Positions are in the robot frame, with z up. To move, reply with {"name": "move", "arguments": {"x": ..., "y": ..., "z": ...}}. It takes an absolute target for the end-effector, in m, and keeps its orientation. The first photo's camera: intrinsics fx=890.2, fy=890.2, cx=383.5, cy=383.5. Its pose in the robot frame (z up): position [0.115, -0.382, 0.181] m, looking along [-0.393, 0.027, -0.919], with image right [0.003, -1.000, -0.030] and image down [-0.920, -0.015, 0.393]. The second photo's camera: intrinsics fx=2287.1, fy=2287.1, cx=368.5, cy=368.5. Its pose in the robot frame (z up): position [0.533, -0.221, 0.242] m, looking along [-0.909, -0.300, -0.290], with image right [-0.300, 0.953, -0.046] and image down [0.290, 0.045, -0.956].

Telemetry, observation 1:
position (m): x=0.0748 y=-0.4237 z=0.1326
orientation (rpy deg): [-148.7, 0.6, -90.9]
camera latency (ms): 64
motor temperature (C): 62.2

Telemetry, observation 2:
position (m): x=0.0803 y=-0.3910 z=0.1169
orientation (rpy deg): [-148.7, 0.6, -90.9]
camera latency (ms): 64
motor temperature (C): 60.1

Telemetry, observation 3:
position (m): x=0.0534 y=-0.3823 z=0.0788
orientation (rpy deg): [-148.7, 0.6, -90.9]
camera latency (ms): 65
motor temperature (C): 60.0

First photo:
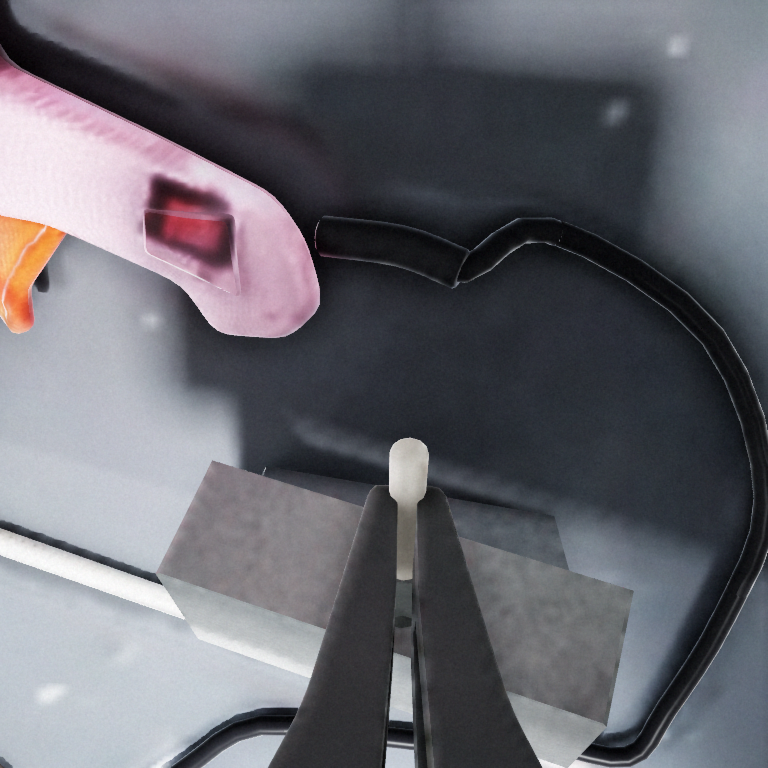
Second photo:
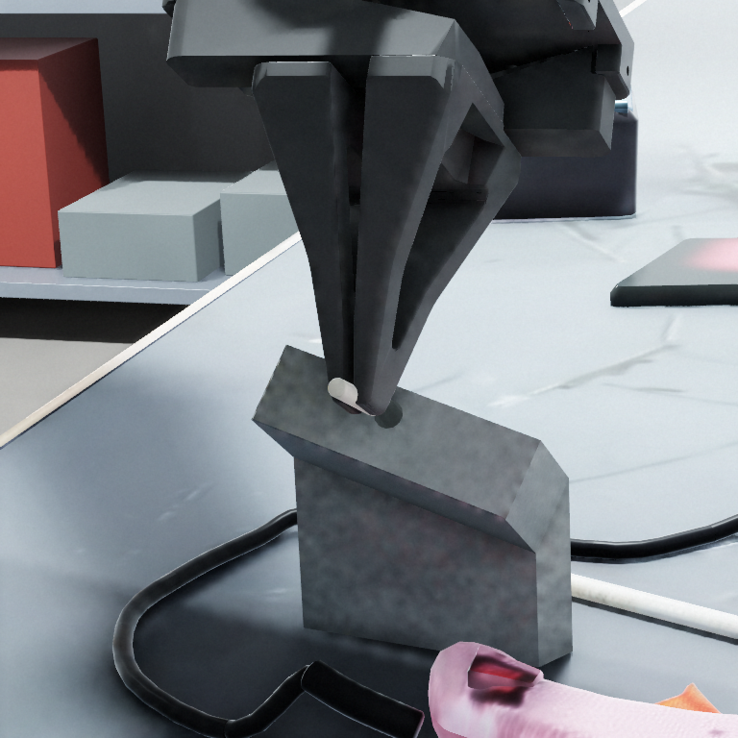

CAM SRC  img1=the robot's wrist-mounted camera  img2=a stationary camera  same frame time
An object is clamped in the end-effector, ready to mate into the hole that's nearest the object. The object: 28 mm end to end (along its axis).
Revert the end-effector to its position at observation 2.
{"name": "move", "arguments": {"x": 0.0803, "y": -0.3910, "z": 0.1169}}
